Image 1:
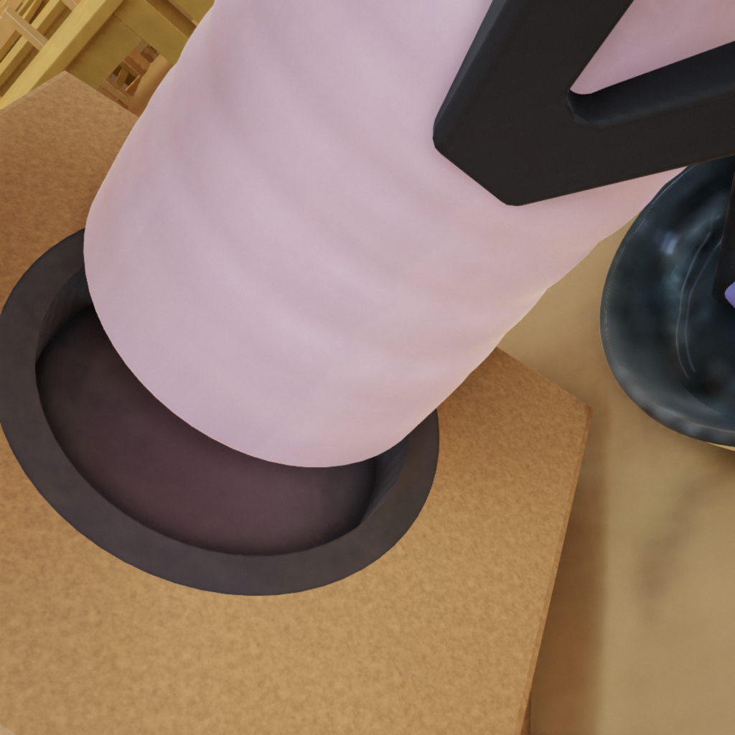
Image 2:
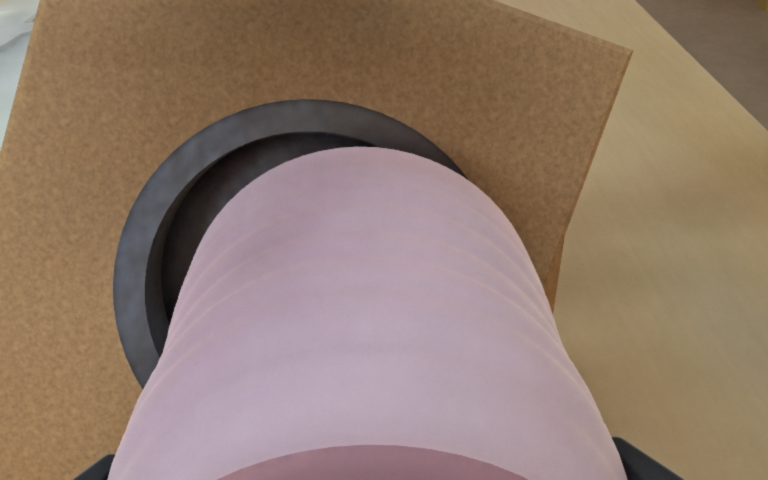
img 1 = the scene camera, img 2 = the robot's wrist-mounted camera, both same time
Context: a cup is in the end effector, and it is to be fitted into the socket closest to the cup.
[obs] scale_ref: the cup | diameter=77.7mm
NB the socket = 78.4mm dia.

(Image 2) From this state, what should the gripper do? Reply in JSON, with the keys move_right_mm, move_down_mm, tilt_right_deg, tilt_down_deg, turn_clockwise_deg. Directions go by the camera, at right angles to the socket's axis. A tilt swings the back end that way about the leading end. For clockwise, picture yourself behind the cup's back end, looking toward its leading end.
{"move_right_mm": -11.8, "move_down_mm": -1.5, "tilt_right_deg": 2, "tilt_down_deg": -8, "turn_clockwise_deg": 0}
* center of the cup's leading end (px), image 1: x=277, y=293
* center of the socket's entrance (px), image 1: x=239, y=375
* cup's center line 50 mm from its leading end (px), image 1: x=416, y=119
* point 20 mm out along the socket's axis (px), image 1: x=271, y=316
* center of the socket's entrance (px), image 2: x=311, y=297
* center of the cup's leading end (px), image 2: x=362, y=318
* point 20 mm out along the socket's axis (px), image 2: x=307, y=319
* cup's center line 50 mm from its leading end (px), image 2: x=357, y=438
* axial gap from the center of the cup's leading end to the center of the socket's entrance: 14.6 mm
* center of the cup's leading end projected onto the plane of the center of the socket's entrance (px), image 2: x=360, y=302
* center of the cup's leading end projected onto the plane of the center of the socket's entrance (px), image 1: x=255, y=335
